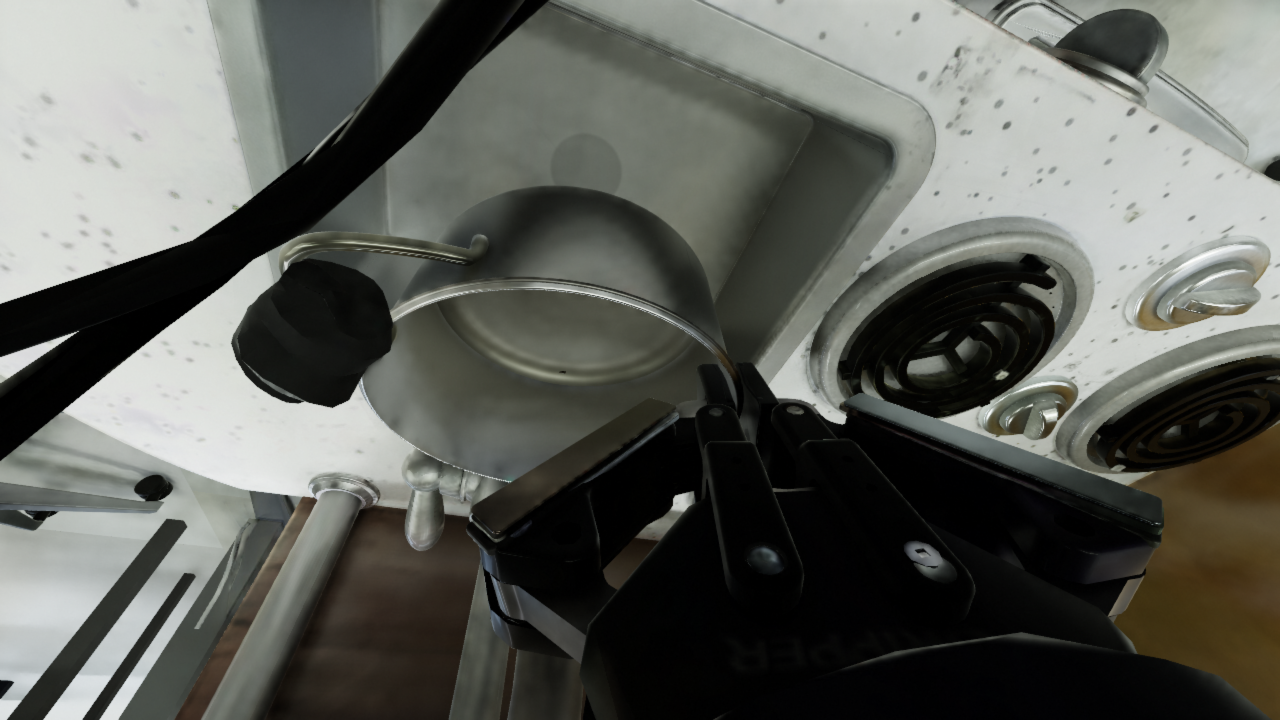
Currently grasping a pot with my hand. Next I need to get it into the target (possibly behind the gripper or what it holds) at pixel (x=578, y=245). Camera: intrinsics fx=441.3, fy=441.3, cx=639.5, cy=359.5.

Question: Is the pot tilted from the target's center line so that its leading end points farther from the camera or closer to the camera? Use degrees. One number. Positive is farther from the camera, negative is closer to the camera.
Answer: -9
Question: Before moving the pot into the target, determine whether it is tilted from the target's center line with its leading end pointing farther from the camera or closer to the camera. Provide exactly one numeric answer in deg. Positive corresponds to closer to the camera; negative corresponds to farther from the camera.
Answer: 9
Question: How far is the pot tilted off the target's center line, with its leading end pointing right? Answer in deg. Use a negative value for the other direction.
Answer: 0
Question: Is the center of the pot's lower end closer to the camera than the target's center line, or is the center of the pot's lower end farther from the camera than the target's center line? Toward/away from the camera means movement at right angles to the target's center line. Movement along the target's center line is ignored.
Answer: farther
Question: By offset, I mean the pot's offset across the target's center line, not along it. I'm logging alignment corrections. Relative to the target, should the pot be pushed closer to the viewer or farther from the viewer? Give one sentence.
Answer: It should be pushed closer to the viewer.
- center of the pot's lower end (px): [574, 298]
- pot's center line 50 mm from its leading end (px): [562, 392]
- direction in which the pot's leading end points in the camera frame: [0.00, -0.79, 0.62]
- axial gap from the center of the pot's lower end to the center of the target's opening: 14 mm
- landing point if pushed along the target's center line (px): [577, 280]
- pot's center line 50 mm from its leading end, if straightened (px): [564, 378]
